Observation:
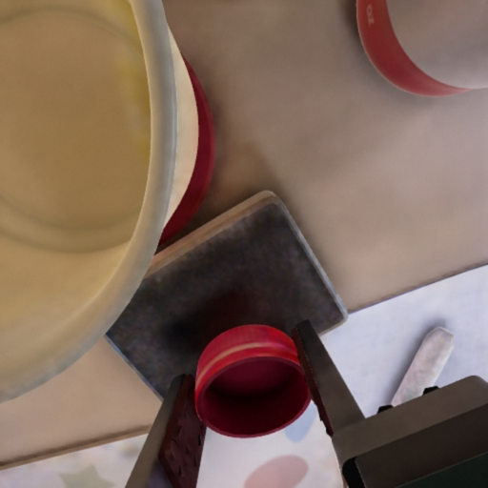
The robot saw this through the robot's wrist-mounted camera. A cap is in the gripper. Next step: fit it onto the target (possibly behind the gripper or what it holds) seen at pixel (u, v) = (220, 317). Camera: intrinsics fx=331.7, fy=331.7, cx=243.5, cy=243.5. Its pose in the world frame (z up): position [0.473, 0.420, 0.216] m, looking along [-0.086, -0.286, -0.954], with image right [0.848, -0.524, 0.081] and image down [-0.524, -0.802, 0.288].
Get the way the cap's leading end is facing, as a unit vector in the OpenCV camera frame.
[-0.14, -0.44, 0.89]
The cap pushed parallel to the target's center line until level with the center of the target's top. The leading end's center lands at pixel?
(246, 349)
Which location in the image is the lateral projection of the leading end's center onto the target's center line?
(221, 328)
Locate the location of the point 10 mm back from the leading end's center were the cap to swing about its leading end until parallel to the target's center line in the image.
(251, 379)
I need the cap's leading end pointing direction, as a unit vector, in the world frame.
[0.04, 0.17, -0.98]
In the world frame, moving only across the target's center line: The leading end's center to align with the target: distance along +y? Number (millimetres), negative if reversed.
18
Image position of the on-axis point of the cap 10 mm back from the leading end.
(252, 383)
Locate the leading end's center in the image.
(248, 362)
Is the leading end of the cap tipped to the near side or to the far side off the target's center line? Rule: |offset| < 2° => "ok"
near side
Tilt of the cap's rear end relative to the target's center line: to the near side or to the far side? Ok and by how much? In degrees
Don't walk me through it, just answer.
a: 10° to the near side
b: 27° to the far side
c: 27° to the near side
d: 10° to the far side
d
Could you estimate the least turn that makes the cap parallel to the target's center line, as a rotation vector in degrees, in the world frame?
[-10, 2, 0]
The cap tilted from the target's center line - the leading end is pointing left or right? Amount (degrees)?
3° left
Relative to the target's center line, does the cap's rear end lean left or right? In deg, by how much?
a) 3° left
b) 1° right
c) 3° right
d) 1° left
c
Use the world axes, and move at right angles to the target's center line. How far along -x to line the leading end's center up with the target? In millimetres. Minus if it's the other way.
1
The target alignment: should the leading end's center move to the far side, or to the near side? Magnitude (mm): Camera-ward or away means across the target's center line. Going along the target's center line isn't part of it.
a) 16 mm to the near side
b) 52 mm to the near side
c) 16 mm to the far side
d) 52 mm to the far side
a
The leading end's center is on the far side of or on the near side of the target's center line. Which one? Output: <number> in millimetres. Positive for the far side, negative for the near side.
16
